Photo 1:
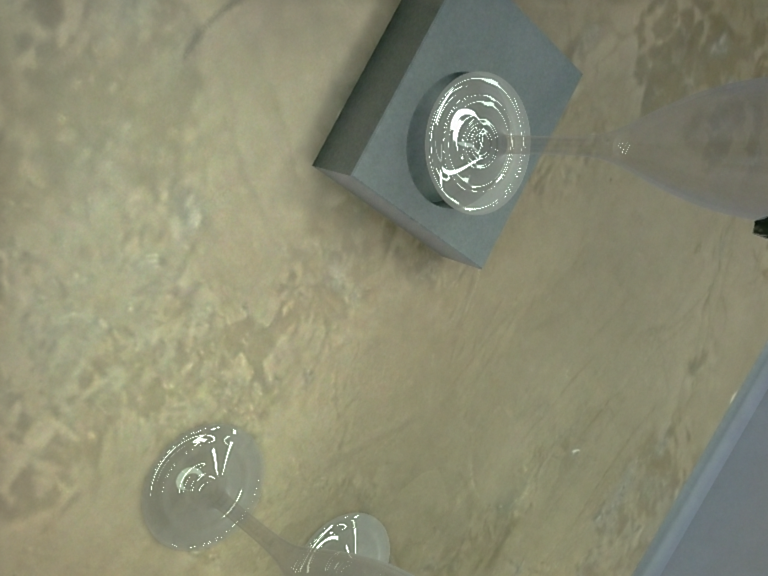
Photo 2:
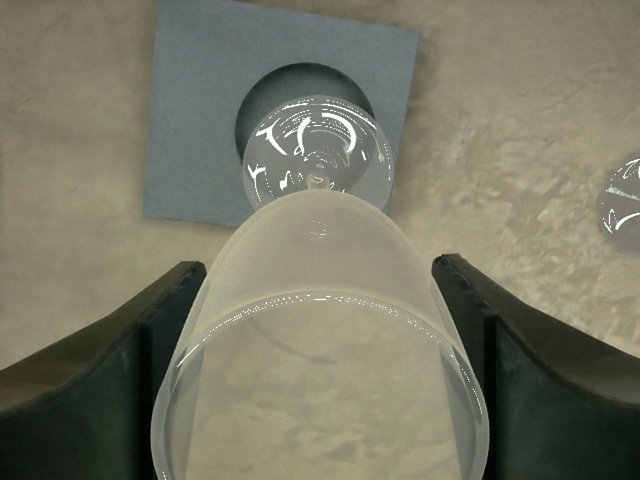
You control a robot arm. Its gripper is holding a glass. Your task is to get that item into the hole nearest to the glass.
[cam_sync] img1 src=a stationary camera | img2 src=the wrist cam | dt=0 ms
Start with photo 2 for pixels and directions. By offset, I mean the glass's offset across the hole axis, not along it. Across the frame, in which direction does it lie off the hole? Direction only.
right

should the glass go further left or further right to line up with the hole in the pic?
further left

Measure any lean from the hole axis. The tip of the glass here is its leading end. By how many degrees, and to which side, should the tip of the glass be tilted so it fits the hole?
7° to the left

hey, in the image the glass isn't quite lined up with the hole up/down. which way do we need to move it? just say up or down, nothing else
up
